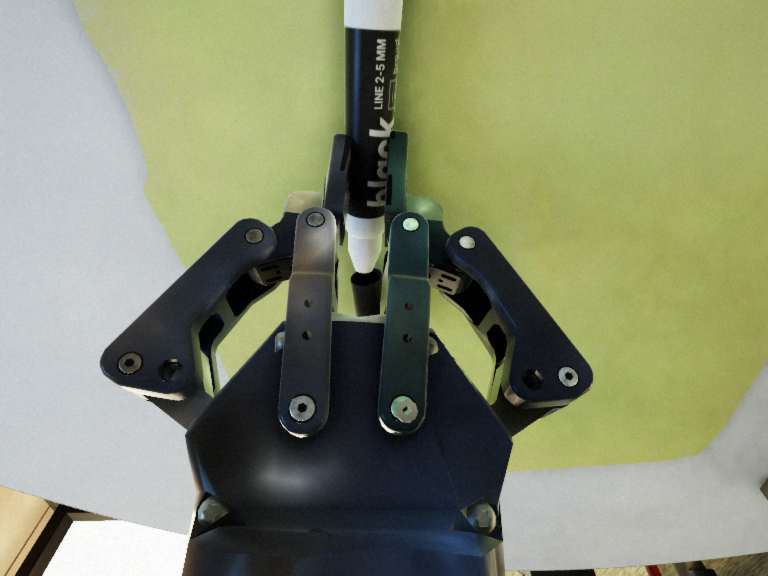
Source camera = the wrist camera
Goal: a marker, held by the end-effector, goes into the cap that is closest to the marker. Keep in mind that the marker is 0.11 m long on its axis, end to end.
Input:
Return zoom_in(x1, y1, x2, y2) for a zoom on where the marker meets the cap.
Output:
zoom_in(250, 130, 430, 310)
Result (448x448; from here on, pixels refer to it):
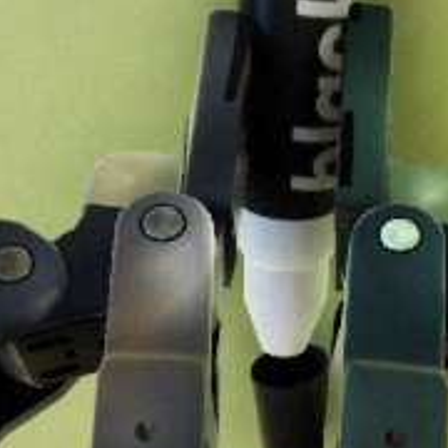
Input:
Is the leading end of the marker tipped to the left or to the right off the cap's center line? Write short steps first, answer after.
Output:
Leading end at (283, 344)
50 mm back along its center line: (293, 68)
If it were straight, that would be at (220, 71)
The difference has a component of 71.8 px to the right
At about 6.52 px/mm, that's 71.8 / 6.52 = 11.0 mm
Its back end leans asin(11.0 / 50) = 13° that way, so its leading end points to the left
So: left
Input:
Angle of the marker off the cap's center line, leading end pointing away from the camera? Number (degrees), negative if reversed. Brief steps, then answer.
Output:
If it were straight, the marker would be seen about 60° from end-on
It's seen about 58° from end-on
Its back end leans 60 - 58 = 2° nearer to the camera, so its leading end points further from the camera
So: 2
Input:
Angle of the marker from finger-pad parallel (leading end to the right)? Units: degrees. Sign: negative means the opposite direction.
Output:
1
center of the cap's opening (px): (289, 366)
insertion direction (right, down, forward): [0.17, 0.82, 0.55]
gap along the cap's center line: 6.0 mm
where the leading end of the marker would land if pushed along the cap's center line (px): (289, 372)
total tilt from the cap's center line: 13°
